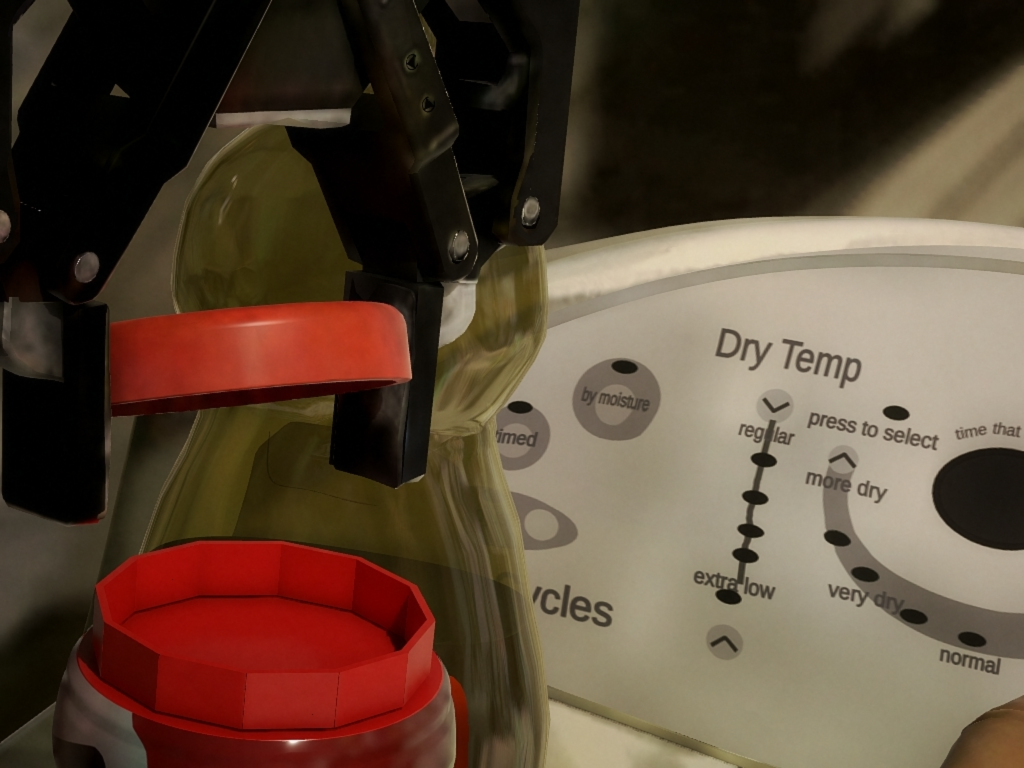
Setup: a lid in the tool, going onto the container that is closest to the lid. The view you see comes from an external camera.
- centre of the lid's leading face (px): [226, 400]
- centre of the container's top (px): [265, 602]
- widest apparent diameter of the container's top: 337 px
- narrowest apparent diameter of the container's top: 132 px
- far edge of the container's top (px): [268, 540]
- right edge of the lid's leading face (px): [412, 382]
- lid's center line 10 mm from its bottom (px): [220, 343]
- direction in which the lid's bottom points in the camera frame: [0.10, 0.99, -0.04]
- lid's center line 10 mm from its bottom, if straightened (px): [230, 346]
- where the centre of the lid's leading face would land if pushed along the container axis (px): [215, 563]
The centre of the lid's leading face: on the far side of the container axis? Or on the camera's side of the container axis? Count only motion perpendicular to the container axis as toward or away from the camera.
far side
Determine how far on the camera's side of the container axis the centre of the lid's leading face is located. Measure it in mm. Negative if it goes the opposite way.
-16
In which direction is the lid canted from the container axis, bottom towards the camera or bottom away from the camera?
towards
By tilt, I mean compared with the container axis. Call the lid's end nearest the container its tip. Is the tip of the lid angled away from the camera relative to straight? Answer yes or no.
no
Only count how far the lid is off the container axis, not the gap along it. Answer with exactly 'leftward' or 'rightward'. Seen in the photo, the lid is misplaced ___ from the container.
leftward
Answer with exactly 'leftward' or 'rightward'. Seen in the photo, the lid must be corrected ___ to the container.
rightward
